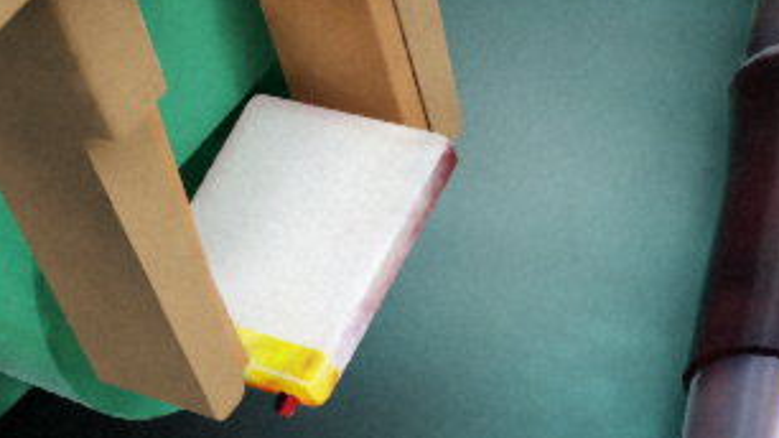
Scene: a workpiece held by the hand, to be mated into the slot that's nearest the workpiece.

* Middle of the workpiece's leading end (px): (189, 217)
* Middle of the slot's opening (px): (206, 177)
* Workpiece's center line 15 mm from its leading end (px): (325, 259)
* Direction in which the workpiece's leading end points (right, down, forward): [-0.70, -0.26, 0.67]
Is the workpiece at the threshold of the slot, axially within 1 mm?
Yes
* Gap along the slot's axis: 0.05 cm
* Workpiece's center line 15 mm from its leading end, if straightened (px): (323, 260)
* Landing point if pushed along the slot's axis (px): (185, 215)
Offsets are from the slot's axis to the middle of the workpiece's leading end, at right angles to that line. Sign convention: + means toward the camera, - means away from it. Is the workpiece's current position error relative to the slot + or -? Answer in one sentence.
The error is +.
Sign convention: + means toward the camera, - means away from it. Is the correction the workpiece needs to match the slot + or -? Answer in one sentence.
The correction is -.
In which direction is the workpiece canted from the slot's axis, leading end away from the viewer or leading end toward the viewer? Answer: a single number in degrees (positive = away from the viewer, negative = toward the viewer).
-1
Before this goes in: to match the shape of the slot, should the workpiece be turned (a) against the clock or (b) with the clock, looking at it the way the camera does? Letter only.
b
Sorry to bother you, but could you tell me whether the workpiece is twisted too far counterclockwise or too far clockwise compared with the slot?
Counterclockwise
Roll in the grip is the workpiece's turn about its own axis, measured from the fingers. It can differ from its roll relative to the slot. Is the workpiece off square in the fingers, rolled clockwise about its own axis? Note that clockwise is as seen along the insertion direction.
No
